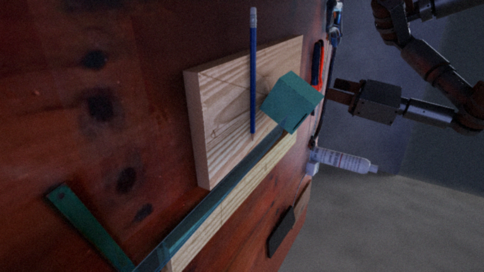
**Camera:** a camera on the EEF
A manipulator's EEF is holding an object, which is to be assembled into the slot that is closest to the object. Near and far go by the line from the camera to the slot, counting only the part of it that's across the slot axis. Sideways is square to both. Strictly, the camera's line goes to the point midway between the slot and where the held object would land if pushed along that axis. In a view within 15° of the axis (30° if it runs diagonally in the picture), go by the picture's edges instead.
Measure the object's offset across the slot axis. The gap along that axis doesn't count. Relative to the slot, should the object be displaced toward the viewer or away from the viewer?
Toward the viewer

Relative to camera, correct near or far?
Near

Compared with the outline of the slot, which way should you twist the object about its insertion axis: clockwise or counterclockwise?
Twist it clockwise.

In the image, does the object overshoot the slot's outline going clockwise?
No.

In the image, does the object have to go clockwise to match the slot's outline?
Yes.

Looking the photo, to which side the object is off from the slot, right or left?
Left

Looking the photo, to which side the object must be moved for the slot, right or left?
Right

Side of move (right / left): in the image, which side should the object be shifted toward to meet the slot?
Right
